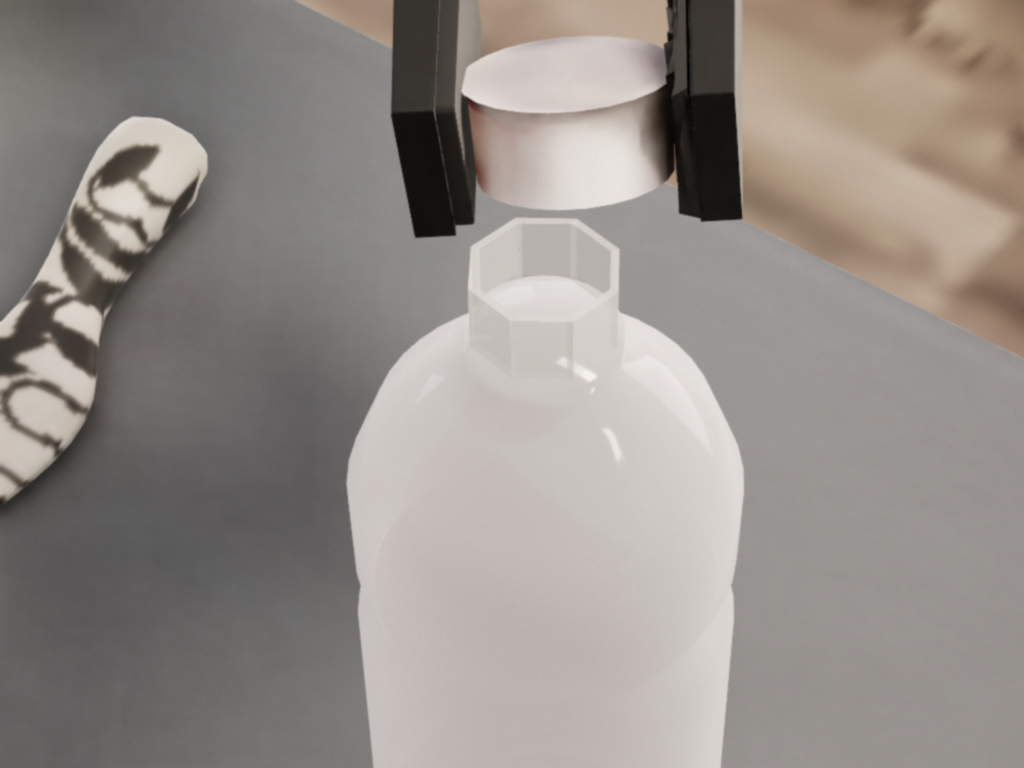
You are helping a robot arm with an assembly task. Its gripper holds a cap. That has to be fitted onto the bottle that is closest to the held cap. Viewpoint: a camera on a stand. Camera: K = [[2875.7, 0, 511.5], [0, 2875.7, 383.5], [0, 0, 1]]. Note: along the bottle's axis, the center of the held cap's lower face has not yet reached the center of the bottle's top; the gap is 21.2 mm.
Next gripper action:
Tilt the cap's tail end 4.6° right and 20.0° closer to the camera, pivoting on its bottom. Move the cap 5 mm left. Then push it straight on.
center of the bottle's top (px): [544, 269]
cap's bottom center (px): [576, 171]
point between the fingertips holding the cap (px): [570, 163]
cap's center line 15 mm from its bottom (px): [568, 82]
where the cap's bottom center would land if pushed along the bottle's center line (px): [575, 268]
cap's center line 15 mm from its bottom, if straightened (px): [576, 99]
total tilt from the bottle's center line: 20.5°
